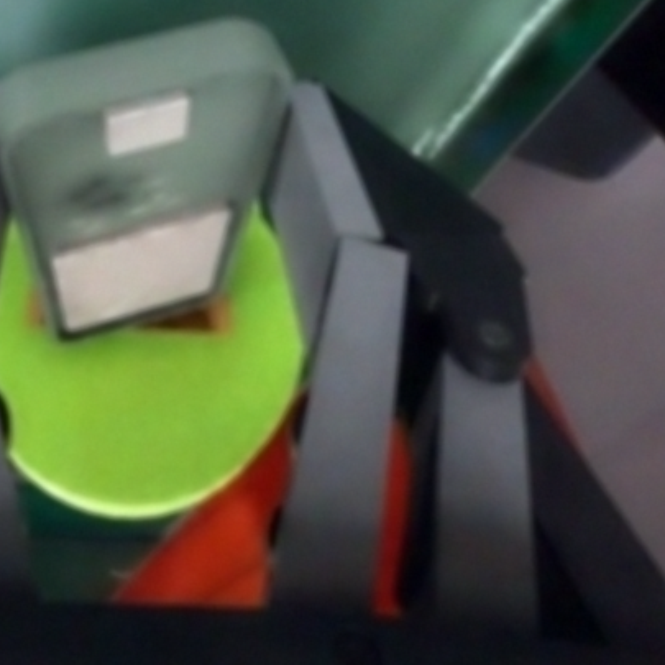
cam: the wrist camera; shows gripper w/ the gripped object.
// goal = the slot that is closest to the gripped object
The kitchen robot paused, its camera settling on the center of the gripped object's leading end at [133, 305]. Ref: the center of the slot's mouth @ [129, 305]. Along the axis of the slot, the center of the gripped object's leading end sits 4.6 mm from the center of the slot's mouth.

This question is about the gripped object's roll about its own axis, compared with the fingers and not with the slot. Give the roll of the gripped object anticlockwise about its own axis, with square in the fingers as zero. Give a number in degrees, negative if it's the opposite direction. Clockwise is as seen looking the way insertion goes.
+17

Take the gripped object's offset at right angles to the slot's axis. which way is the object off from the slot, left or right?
right

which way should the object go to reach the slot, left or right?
left

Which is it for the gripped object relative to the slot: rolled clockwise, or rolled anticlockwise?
Anticlockwise

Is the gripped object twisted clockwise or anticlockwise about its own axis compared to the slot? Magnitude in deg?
Anticlockwise, 18°

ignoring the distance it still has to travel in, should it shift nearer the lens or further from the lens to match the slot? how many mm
further from the lens, 2 mm

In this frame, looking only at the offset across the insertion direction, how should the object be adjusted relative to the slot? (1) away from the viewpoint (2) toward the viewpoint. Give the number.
1
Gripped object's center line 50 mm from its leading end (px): [135, 232]
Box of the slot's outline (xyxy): [40, 280, 218, 331]
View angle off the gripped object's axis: 18°
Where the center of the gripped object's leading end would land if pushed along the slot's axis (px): [133, 310]
